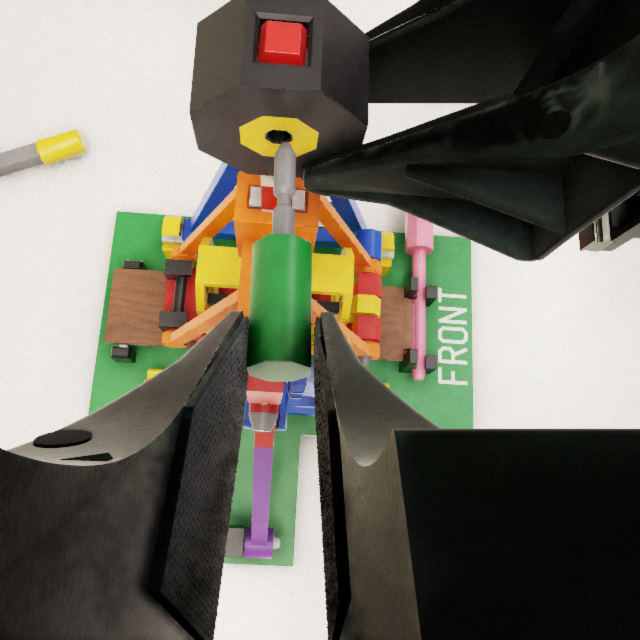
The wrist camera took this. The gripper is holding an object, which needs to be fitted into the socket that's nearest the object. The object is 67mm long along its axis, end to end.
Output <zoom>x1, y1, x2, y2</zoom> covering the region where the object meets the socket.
<zoom>180, 100, 340, 260</zoom>
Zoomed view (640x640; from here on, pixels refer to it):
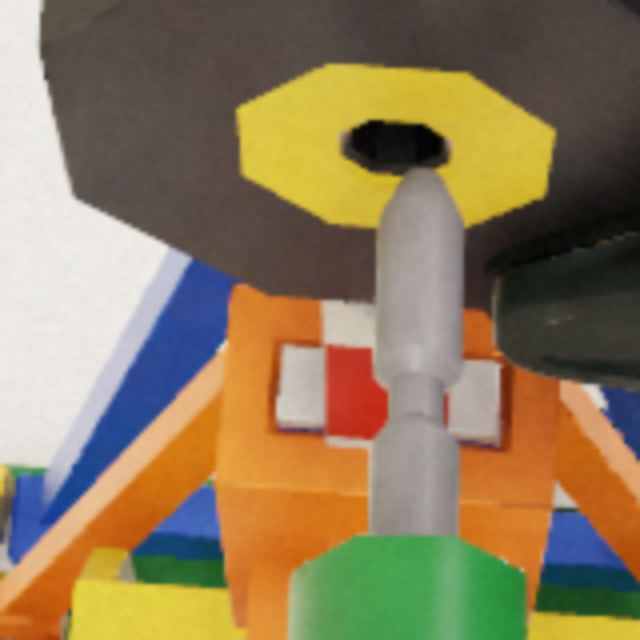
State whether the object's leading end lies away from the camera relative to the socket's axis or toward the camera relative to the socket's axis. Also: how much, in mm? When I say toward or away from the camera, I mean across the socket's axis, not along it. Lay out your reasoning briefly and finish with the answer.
Leading end at (422, 179), socket at (396, 151)
Gap along the axis ≈ 3.2 mm
Pushed straight in, it lands at (424, 137)
Its miss has a component of 15.9 px toward the camera
Scale that way ≈ 7.31 px/mm
Offset = 15.9 / 7.31 = 2.2 mm
Answer: toward, 2.2 mm
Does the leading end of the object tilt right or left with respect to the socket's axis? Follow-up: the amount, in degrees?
left, 1°
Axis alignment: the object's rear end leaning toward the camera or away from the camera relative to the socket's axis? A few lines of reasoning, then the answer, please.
Leading end at (422, 179)
30 mm back along its center line: (412, 549)
If it were straight, that would be at (405, 583)
The difference has a component of 28.3 px toward the camera
At about 5.32 px/mm, that's 28.3 / 5.32 = 5.3 mm
Its rear end leans asin(5.3 / 30) = 10° that way, so its leading end points away from the camera
Answer: toward
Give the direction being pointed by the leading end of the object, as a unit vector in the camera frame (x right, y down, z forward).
[0.00, -0.92, 0.40]
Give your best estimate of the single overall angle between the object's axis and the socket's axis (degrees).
10°
